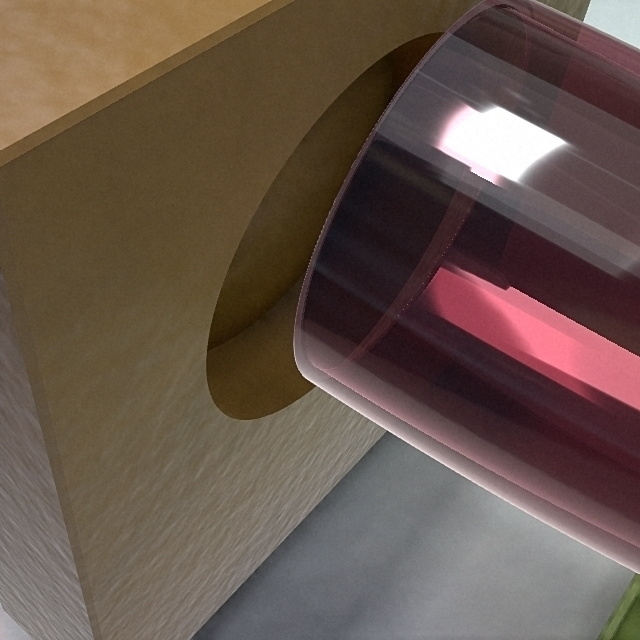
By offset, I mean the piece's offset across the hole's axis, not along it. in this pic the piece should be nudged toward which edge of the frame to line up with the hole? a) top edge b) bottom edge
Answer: b
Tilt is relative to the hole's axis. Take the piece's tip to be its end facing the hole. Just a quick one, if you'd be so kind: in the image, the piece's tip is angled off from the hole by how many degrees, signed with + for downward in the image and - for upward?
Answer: +2°
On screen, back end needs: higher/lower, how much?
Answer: Lower, 2°
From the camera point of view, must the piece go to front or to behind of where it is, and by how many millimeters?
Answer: To front, 4 mm
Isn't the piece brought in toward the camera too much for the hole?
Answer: No
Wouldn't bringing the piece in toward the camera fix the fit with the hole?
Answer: Yes
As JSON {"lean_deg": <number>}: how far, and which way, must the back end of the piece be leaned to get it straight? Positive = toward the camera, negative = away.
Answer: {"lean_deg": 3}
